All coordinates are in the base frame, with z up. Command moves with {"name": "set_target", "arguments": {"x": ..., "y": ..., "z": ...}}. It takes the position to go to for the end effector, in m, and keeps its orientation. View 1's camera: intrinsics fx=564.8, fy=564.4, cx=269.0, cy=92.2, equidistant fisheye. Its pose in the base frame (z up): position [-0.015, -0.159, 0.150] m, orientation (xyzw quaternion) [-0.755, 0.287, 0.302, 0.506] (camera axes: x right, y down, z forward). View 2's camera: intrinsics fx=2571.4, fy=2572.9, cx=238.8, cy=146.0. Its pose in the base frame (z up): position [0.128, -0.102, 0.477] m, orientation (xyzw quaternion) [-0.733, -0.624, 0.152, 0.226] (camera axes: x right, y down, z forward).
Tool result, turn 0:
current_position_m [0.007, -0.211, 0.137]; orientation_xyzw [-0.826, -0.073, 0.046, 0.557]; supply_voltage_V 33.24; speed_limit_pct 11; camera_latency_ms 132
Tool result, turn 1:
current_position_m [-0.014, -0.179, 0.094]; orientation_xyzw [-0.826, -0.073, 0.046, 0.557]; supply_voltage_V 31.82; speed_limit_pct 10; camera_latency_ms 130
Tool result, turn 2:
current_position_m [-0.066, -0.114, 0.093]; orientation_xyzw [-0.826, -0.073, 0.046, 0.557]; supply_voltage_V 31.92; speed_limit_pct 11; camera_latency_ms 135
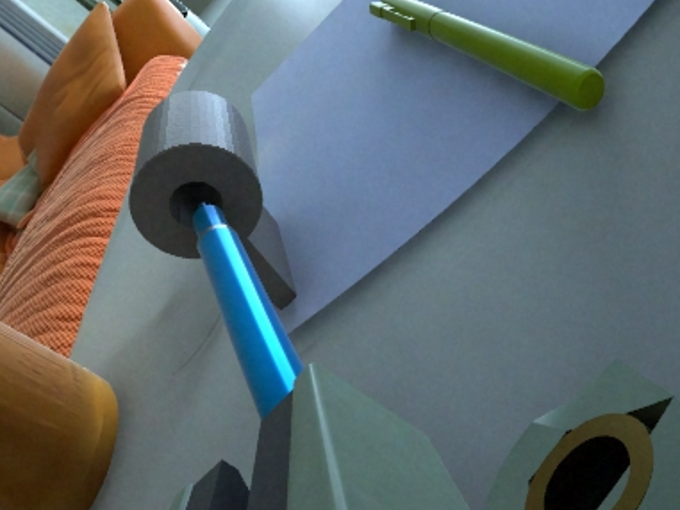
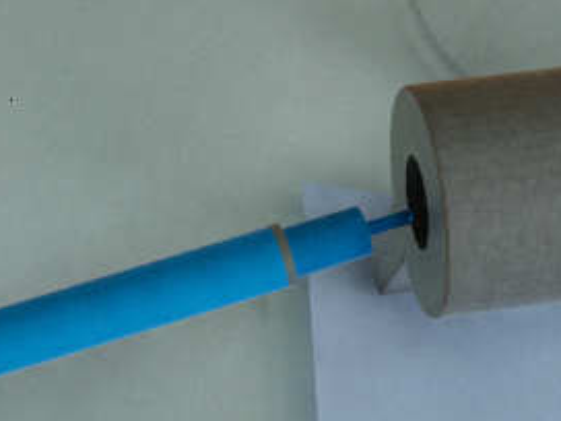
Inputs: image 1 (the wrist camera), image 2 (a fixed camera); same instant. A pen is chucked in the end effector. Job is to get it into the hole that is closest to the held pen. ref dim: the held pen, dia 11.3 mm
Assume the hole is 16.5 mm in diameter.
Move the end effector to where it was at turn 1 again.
{"name": "set_target", "arguments": {"x": -0.014, "y": -0.179, "z": 0.094}}
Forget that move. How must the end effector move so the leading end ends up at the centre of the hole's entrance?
{"name": "set_target", "arguments": {"x": -0.068, "y": -0.113, "z": 0.094}}
